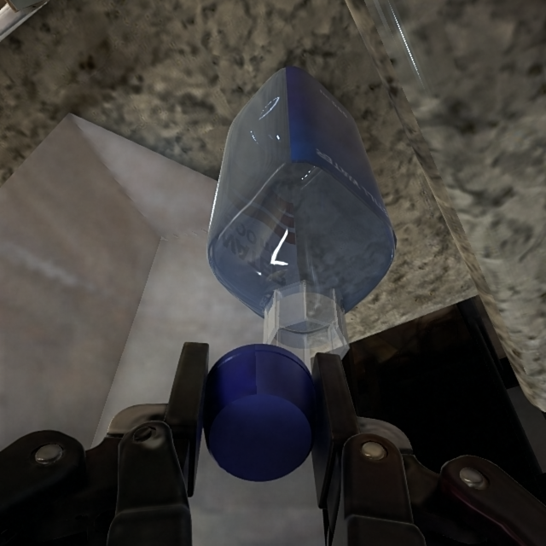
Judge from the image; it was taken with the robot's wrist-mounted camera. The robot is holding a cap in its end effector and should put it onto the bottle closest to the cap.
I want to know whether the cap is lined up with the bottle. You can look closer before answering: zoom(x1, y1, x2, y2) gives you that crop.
zoom(110, 230, 390, 510)
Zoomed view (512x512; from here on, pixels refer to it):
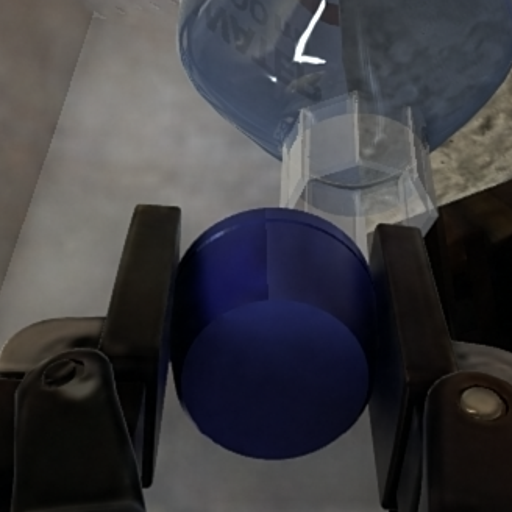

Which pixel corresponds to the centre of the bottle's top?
[359, 216]

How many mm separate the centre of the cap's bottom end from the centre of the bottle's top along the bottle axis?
14.5 mm

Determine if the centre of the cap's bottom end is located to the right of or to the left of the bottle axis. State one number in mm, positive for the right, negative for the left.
-13.8

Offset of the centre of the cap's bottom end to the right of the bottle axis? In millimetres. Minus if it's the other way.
-13.8

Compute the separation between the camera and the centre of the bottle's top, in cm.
15.2 cm

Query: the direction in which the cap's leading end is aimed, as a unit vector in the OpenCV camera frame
[-0.04, -0.30, 0.95]

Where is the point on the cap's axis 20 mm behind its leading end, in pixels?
[274, 375]

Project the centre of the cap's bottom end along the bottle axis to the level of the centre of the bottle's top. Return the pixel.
[276, 227]

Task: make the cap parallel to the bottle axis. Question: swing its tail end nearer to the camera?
No

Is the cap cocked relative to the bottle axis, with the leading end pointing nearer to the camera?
No

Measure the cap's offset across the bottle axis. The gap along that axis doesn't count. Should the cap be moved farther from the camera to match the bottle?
No

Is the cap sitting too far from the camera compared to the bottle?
Yes

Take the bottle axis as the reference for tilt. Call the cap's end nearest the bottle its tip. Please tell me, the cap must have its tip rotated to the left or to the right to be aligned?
To the right.

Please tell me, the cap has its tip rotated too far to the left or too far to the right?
Too far to the left.

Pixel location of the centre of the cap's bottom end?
[273, 296]

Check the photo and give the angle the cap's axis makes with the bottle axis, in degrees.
21°
